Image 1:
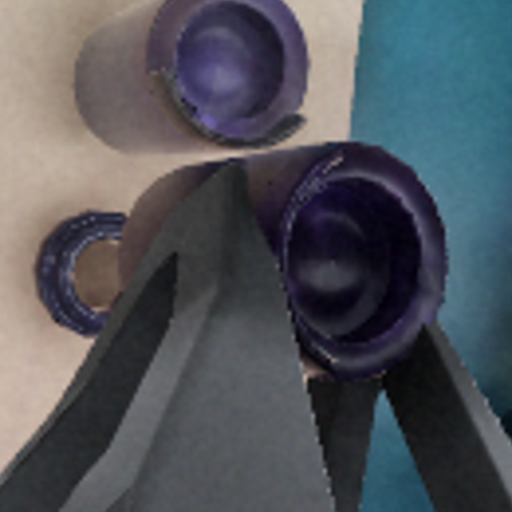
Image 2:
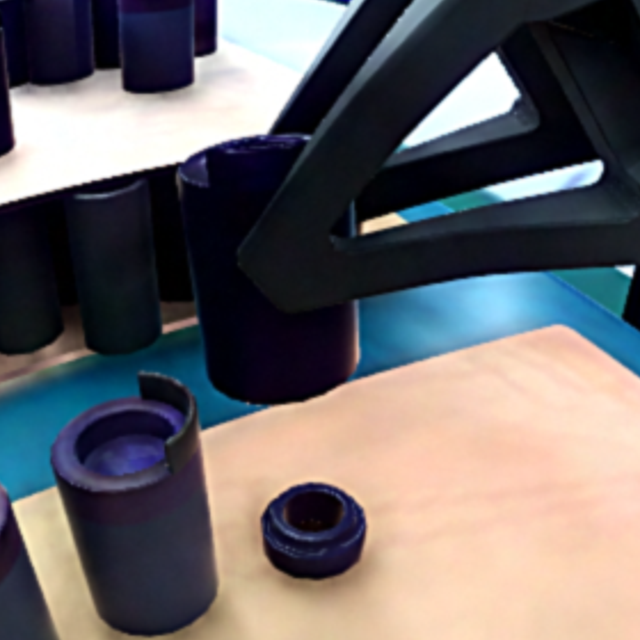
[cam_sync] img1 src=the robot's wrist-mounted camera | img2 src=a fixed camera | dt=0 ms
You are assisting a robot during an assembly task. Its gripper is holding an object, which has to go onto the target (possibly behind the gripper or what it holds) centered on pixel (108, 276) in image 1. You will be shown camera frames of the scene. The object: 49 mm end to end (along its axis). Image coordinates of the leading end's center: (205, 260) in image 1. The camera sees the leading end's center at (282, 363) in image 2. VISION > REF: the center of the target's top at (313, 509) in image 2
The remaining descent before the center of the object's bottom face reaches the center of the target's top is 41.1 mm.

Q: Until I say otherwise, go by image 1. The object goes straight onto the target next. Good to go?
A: Not yet. Swing the object's rear end 4 degrees down in the image and 2 degrees closer to the camera, pivoting on its leading end. Move the object 5.9 mm down in the image. Then slide it straight on.
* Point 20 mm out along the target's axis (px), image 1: (144, 284)
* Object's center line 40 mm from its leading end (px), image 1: (342, 261)
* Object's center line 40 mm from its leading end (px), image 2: (265, 173)
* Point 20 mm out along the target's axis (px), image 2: (312, 442)
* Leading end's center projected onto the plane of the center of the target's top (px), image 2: (288, 513)
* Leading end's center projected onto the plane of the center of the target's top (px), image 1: (121, 247)
